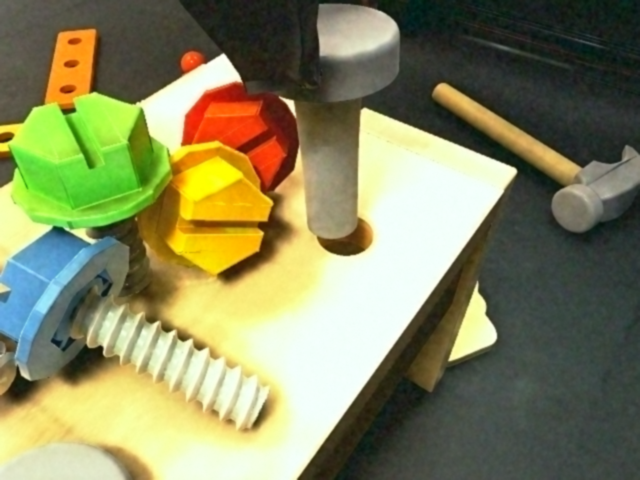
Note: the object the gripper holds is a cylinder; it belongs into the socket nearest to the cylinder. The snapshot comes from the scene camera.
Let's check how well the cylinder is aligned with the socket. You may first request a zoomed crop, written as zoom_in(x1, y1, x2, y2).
zoom_in(230, 70, 460, 300)
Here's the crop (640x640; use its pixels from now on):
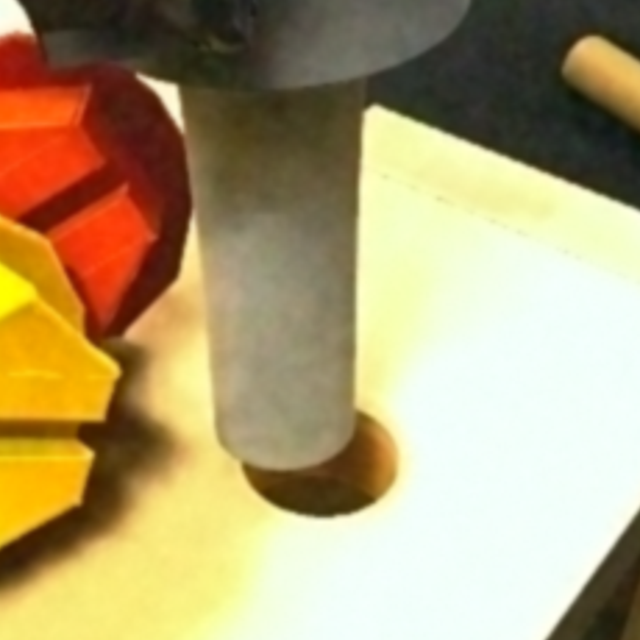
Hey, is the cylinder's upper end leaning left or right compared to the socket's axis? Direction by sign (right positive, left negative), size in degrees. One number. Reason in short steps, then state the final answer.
Bottom at (284, 427)
30 mm back along its center line: (274, 163)
If it were straight, that would be at (294, 185)
The difference has a component of 21.4 px left
At about 11.44 px/mm, that's 21.4 / 11.44 = 1.9 mm
Its upper end leans asin(1.9 / 30) = 4° that way, so its bottom points right
Answer: -4
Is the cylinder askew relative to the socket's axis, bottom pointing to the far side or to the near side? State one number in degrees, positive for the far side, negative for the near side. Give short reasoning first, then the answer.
If it were straight, the cylinder would be seen about 44° from end-on
It's seen about 51° from end-on
Its upper end leans 51 - 44 = 7° to the far side, so its bottom points to the near side
Answer: -7
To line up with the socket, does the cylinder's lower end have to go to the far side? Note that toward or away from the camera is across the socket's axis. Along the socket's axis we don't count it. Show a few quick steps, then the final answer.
Bottom at (284, 427), socket at (320, 457)
Gap along the axis ≈ 3.4 mm
Pushed straight in, it lands at (283, 450)
Its miss has a component of 4.7 px to the far side
Scale that way ≈ 7.12 px/mm
Offset = 4.7 / 7.12 = 0.7 mm
Answer: no
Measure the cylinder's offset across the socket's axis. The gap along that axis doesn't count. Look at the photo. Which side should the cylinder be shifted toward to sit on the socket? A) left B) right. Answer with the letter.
B
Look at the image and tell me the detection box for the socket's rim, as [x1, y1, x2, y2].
[240, 402, 398, 516]
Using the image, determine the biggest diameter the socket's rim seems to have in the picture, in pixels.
158
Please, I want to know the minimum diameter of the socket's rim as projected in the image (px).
114
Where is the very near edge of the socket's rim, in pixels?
(317, 517)
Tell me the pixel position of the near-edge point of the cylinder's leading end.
(281, 473)
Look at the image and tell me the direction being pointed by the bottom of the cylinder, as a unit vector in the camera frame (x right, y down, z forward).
[0.04, 0.76, 0.65]
